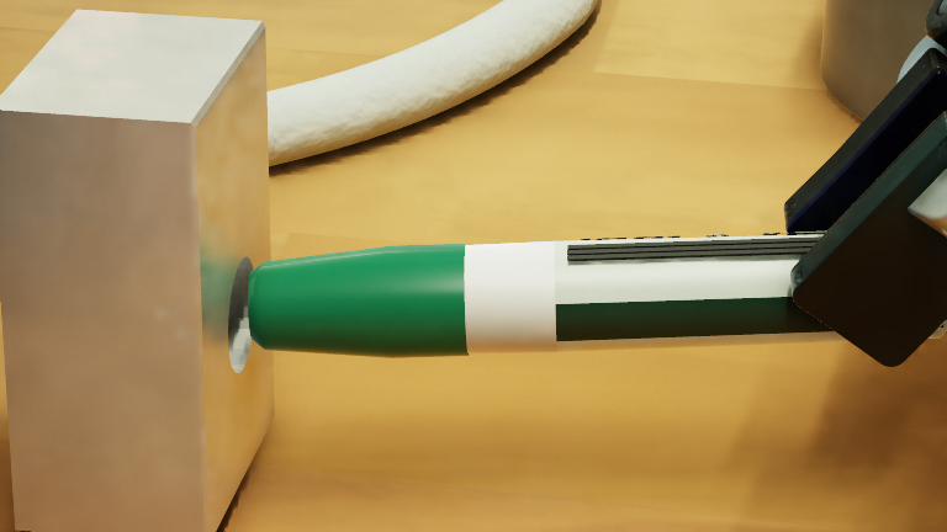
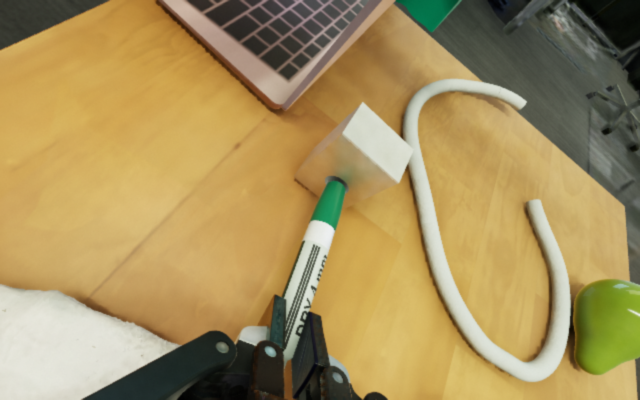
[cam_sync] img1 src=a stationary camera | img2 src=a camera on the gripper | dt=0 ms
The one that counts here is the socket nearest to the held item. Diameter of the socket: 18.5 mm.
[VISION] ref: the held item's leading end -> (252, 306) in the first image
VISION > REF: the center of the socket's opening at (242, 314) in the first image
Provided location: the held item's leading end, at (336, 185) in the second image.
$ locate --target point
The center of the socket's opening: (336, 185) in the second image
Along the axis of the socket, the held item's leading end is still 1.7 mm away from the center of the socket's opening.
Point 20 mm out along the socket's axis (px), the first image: (366, 324)
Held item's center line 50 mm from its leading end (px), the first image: (568, 299)
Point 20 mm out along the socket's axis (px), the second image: (324, 206)
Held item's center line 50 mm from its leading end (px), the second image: (312, 249)
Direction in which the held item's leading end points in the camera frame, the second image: [0.32, -0.80, 0.50]
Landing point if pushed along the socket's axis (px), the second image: (337, 184)
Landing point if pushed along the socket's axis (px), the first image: (241, 305)

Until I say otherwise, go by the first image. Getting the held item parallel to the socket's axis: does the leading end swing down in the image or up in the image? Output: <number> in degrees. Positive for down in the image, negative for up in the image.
-5.6

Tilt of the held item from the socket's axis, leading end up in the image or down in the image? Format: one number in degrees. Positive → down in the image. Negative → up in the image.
5.6

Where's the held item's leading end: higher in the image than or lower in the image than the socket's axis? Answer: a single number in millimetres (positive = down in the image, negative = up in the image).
-1.5

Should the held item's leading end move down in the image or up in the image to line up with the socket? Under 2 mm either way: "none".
none

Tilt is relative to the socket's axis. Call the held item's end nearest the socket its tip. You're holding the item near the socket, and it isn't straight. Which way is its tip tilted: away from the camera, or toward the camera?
toward

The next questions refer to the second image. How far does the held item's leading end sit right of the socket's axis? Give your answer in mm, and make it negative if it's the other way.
0.3
